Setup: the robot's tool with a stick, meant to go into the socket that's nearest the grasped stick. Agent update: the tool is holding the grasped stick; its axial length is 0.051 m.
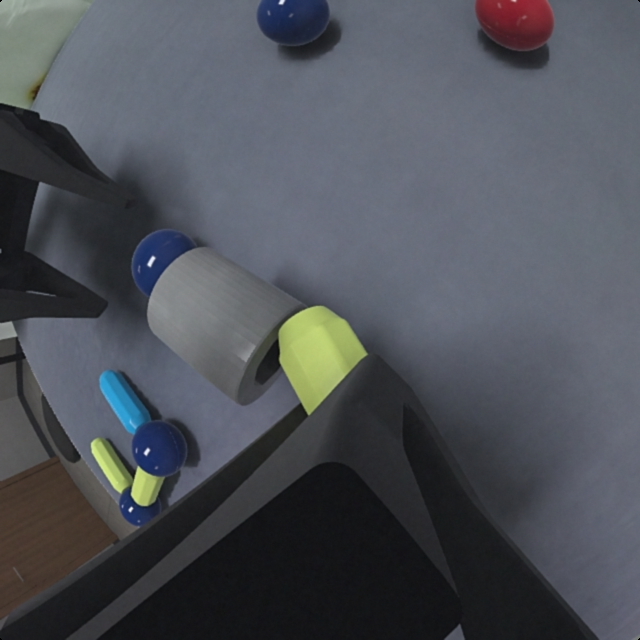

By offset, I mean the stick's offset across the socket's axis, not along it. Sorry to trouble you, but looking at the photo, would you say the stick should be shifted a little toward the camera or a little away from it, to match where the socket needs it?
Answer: away
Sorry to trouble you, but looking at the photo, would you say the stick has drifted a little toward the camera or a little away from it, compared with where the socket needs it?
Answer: toward
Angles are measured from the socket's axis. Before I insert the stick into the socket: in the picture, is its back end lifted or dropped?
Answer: Dropped
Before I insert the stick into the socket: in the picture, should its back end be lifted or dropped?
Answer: Lifted
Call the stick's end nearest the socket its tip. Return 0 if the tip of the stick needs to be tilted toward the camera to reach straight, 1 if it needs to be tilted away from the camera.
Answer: 0
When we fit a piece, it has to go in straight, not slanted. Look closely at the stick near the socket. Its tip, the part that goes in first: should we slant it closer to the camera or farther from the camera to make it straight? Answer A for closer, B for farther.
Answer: A
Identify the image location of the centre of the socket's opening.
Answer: (275, 357)
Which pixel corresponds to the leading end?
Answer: (302, 322)
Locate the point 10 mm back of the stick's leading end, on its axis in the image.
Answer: (322, 356)
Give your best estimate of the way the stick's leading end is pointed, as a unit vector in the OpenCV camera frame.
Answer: [-0.48, -0.80, 0.36]
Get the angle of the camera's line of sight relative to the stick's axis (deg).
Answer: 68
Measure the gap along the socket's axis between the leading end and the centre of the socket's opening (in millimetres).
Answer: 3.9
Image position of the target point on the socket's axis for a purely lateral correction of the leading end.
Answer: (287, 365)
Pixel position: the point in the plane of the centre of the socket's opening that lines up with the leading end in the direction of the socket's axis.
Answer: (290, 314)
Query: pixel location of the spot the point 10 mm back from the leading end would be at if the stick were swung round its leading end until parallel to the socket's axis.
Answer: (336, 343)
